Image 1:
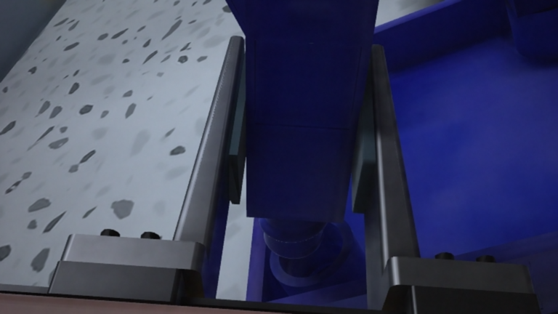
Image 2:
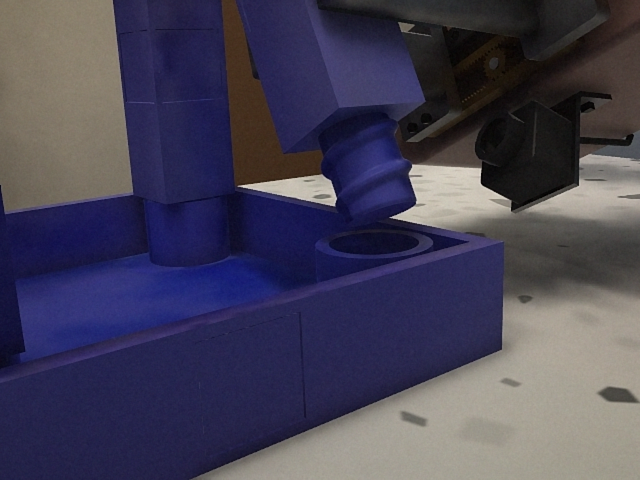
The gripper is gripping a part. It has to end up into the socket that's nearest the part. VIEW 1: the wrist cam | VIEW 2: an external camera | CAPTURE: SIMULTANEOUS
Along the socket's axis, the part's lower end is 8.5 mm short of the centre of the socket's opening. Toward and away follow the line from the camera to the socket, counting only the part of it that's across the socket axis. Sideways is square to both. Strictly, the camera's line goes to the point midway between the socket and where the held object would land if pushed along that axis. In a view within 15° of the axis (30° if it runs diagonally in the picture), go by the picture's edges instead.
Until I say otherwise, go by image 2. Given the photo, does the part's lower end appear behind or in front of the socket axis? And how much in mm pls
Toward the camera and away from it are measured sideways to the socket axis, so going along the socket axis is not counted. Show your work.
Image 2: leading end at (381, 214), socket at (373, 242)
Image 1: leading end at (292, 236), socket at (310, 248)
Let g be the gap along the axis, d the offset away from image 2's camera, and s the offset to the right in image 2
s ≈ 2.3 mm
In image 2 it looks 7.7 mm out along the axis: 0.97 g + 0.25 d = 7.7
In image 1 it looks 6.8 mm out along the axis: 0.71 g - 0.64 d - 0.28 s = 6.8
Solving: g = 8.5 mm, d = -2.2 mm
Answer: In front, 2.2 mm

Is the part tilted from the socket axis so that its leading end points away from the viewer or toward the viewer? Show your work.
If it were straight, the part would be seen about 78° from end-on
It's seen about 99° from end-on
Its upper end leans 99 - 78 = 21° away from the viewer, so its leading end points toward the viewer
Answer: Toward
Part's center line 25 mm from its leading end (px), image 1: (296, 187)
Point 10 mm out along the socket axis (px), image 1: (299, 231)
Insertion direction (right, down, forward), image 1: [0.42, 0.70, 0.58]
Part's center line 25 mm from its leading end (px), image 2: (353, 129)
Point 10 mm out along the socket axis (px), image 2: (372, 207)
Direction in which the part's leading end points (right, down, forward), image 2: [0.30, 0.94, -0.15]
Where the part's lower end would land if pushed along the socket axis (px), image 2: (382, 244)
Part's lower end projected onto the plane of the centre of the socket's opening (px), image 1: (302, 251)
